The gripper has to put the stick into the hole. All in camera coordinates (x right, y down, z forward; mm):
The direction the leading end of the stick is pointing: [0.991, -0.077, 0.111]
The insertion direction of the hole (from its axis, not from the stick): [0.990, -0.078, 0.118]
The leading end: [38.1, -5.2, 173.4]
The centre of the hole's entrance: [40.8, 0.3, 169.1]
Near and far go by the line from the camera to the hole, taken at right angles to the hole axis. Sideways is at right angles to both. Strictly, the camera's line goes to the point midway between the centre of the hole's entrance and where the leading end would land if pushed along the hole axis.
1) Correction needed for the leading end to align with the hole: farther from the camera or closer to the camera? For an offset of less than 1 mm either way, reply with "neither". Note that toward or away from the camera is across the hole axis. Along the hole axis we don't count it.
closer

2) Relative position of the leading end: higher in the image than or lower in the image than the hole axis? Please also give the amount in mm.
higher, 5.7 mm

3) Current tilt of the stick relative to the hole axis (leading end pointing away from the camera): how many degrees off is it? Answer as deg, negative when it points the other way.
0
